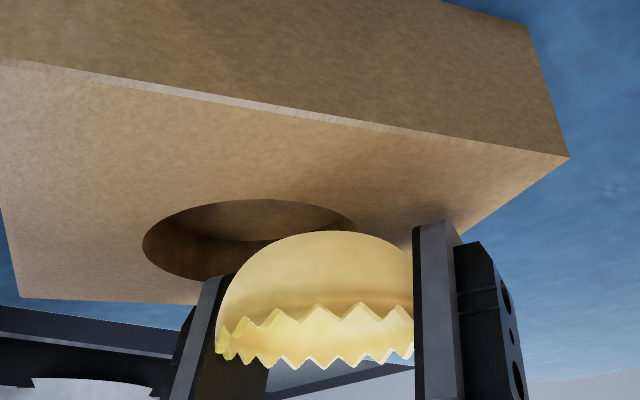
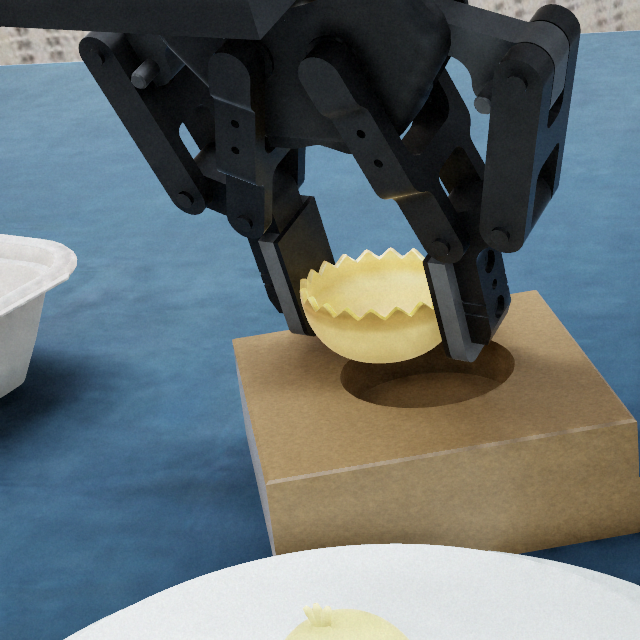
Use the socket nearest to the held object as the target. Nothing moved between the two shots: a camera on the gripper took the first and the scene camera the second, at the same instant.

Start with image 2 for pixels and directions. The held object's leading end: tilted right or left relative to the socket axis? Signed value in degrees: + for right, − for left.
-1

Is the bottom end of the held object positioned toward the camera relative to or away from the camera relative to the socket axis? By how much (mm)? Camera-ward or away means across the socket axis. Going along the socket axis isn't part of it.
away, 12.1 mm

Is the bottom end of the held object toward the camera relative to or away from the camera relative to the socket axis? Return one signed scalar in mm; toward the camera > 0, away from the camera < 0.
-12.1

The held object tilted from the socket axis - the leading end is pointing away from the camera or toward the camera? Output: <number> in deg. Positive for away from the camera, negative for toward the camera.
1

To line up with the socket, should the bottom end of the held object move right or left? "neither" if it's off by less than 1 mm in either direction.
right
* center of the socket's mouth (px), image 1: (255, 249)
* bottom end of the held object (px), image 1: (325, 251)
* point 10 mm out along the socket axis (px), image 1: (255, 291)
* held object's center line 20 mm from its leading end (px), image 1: (330, 342)
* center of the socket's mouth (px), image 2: (426, 368)
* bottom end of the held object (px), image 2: (386, 345)
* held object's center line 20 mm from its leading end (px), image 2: (381, 282)
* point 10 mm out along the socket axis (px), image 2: (423, 336)
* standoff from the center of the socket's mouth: 2.9 mm
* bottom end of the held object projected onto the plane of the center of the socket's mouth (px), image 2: (387, 354)
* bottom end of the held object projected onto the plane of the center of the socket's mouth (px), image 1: (324, 239)
